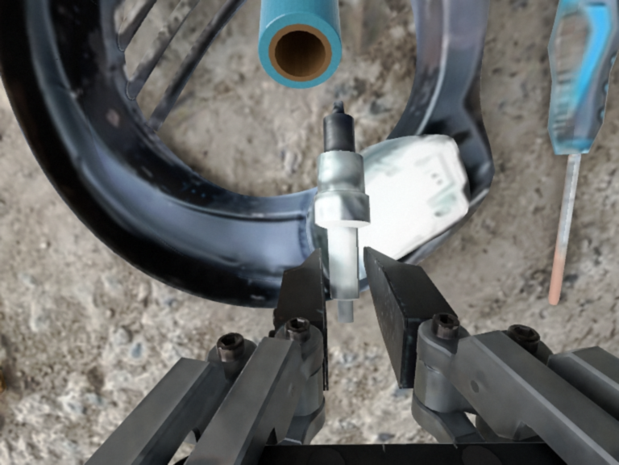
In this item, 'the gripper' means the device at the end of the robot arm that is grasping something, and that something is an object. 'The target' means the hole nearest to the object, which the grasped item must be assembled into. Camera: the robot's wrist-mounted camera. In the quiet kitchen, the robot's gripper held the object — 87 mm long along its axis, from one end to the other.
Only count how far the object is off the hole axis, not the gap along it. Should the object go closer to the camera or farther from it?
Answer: Farther

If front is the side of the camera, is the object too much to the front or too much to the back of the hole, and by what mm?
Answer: Too much to the front, 1 mm.

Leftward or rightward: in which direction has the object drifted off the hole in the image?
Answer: Rightward

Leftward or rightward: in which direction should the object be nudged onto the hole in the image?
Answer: Leftward

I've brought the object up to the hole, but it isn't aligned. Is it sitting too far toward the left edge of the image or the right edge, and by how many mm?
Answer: The right edge, 15 mm

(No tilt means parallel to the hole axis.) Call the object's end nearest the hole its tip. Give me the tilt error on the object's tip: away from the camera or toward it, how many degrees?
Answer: Toward the camera, 17°

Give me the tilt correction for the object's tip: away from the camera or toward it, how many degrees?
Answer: Away from the camera, 17°
